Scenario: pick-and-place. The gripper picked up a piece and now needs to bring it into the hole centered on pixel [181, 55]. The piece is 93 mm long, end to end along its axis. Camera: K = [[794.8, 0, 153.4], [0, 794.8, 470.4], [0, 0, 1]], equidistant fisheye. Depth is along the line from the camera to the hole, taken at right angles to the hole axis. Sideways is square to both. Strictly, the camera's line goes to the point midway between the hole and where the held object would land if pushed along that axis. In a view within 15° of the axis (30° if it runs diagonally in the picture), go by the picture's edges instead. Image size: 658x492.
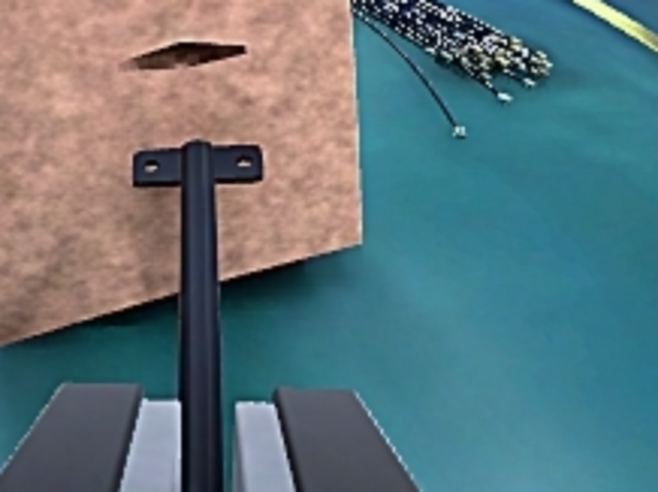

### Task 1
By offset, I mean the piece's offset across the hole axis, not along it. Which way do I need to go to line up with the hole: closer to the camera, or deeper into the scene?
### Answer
Closer to the camera.
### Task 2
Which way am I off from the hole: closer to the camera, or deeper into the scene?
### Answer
Deeper into the scene.
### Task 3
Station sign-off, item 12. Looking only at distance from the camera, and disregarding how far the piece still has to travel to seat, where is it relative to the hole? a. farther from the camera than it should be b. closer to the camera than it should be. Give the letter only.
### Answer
a
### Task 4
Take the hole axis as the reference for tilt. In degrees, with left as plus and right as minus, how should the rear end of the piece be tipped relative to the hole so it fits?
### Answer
-15°
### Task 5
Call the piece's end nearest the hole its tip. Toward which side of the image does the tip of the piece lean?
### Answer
Right
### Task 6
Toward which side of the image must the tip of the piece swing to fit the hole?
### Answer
Left
